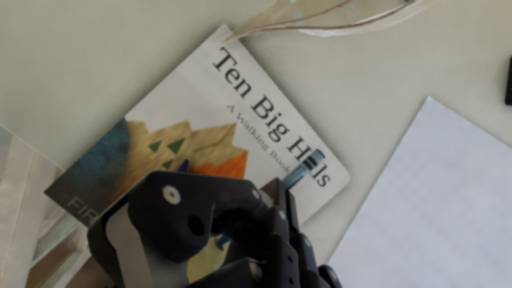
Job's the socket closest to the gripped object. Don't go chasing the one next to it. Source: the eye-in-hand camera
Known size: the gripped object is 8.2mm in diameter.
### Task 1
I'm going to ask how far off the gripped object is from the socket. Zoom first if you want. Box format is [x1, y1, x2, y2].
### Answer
[150, 188, 250, 288]
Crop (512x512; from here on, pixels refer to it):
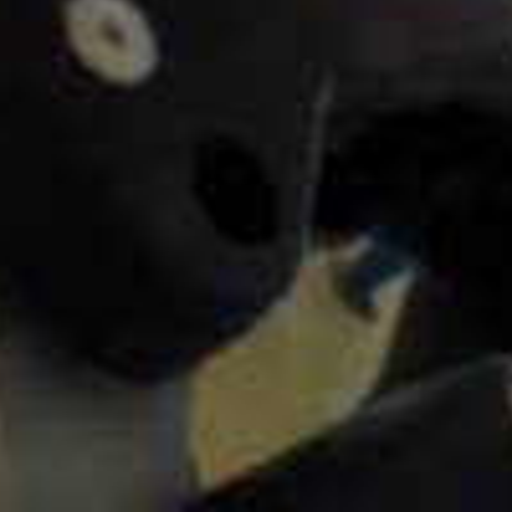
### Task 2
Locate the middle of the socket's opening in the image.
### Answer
[351, 288]
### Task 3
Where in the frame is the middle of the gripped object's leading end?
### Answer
[346, 292]
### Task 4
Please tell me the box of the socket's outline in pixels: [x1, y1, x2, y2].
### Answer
[326, 255, 377, 322]
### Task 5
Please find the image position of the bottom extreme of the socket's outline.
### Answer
[374, 320]
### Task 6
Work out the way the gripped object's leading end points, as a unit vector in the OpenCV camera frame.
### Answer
[-0.75, 0.66, -0.02]
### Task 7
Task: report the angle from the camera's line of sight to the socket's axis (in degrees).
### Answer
67.7
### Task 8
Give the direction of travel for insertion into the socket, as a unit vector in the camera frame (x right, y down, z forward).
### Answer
[-0.76, 0.65, 0.03]
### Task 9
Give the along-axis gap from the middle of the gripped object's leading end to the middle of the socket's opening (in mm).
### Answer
1.5
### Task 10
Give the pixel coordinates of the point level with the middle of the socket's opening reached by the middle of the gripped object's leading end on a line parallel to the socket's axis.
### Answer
[336, 300]
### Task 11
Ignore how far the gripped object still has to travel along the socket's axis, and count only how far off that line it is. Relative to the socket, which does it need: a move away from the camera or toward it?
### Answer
away
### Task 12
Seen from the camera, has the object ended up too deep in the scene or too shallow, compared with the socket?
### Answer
Too shallow
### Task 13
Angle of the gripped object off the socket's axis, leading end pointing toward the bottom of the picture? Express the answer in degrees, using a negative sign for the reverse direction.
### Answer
1.7
